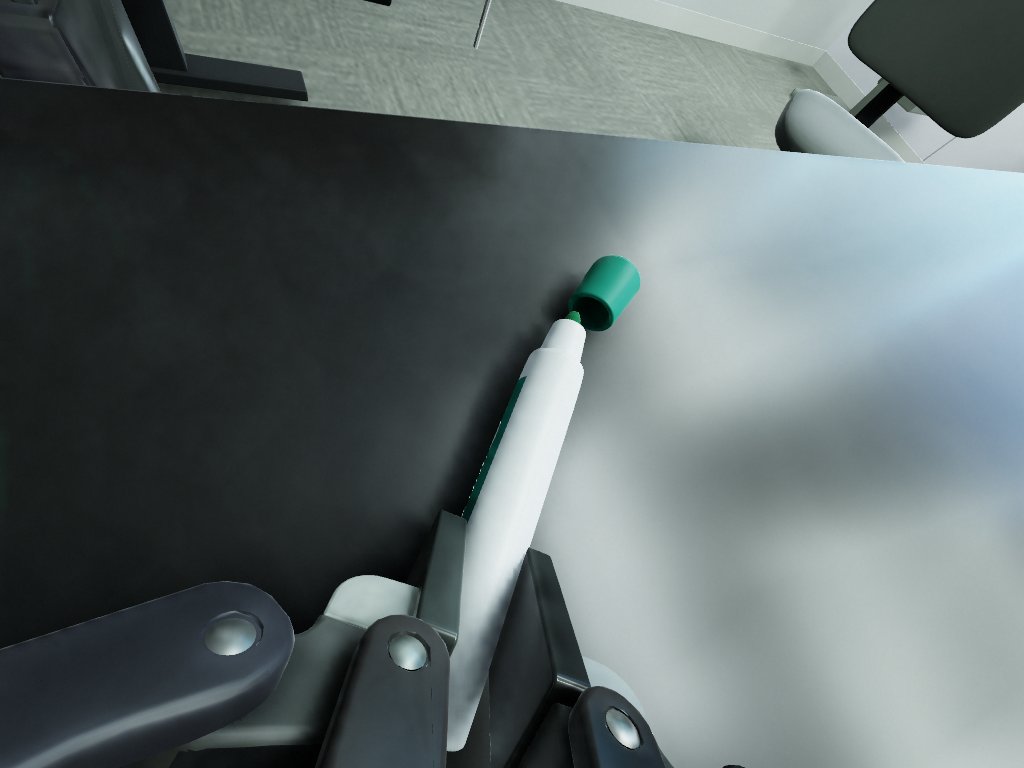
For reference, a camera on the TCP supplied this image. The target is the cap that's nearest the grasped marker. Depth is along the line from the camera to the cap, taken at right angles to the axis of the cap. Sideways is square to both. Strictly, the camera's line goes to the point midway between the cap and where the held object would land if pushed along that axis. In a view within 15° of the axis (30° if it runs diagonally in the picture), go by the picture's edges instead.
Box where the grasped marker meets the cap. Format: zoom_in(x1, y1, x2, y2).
zoom_in(480, 230, 670, 420)
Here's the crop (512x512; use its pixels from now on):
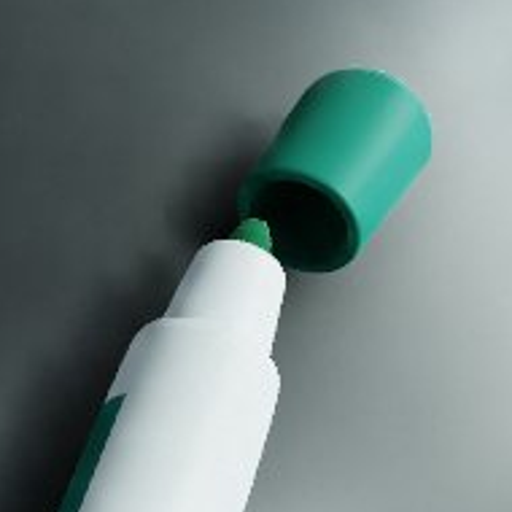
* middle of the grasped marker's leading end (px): [256, 226]
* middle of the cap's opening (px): [296, 224]
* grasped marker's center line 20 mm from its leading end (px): [208, 357]
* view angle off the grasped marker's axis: 50°
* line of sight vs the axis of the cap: 45°
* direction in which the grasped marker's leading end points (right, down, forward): [0.34, -0.82, 0.46]
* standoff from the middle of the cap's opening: 6 mm
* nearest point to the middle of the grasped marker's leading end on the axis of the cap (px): [273, 253]
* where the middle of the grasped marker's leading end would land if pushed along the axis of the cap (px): [279, 196]
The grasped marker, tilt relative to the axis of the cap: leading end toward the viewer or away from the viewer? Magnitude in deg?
3° toward
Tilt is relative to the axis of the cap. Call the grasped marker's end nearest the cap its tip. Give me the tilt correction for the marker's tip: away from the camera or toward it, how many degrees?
Away from the camera, 3°
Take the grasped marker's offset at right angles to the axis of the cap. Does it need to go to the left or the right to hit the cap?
right
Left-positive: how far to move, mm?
-4 mm
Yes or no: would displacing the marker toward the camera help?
No
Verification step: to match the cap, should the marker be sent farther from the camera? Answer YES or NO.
YES
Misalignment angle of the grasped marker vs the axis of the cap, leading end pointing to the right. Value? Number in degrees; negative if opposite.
-15
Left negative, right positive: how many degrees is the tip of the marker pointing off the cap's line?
-15°
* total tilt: 15°
